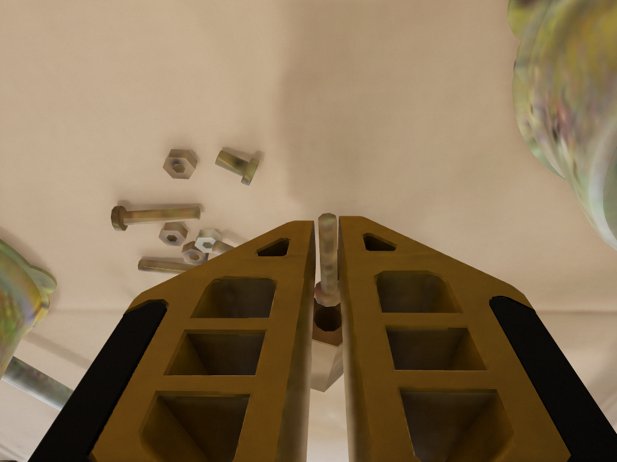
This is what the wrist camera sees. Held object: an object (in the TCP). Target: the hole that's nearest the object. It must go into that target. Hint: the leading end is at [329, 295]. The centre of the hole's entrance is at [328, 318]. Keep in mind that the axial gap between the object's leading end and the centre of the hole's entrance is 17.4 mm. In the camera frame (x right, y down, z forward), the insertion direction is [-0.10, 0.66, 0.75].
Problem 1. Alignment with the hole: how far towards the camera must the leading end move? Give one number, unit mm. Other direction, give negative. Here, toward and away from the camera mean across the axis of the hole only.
-4.8
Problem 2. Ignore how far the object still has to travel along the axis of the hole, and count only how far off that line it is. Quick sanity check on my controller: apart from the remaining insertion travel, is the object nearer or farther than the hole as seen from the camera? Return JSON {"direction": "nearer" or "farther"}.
{"direction": "nearer"}
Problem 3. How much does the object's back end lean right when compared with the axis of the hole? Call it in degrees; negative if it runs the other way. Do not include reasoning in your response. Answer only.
-9
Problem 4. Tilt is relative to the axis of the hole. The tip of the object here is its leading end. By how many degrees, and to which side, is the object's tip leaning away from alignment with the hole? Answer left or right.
9 degrees, right
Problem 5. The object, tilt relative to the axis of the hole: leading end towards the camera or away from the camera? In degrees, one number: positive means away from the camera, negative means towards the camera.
-4
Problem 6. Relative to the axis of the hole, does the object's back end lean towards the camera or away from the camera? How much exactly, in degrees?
4 deg away
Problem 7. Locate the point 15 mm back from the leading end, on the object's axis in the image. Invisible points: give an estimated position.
[328, 248]
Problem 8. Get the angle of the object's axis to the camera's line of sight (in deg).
40
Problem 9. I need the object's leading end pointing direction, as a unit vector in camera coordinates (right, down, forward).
[0.04, 0.74, 0.67]
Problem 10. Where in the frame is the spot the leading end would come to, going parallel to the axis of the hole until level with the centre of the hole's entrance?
[320, 333]
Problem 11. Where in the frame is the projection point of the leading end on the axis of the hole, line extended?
[337, 280]
